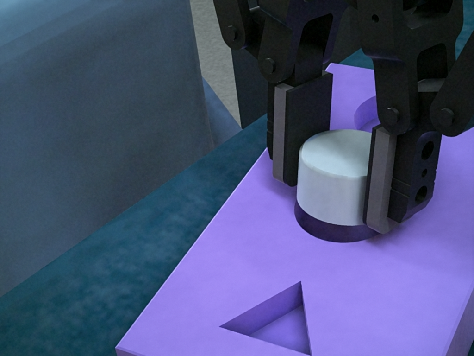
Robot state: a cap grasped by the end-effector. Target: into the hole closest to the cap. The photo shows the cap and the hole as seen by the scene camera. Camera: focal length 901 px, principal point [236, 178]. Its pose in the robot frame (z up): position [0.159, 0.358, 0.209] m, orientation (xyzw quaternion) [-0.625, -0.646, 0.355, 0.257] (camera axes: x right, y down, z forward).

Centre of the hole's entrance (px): [346, 206]
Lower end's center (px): [345, 197]
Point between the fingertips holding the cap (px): [344, 181]
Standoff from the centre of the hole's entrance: 4 mm
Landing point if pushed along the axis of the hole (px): [345, 206]
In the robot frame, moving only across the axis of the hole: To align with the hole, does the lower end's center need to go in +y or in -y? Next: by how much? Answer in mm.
0 mm
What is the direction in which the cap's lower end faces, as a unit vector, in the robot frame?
[0.14, -0.12, -0.98]
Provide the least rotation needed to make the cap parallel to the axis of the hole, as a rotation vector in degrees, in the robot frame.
[7, 8, 0]
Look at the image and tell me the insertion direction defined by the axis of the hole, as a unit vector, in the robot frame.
[0.00, 0.00, -1.00]
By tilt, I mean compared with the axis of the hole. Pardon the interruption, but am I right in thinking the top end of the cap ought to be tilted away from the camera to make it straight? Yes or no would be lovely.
No
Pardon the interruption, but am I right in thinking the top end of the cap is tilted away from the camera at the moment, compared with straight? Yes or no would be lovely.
Yes
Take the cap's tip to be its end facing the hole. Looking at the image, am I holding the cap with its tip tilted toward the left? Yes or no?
Yes
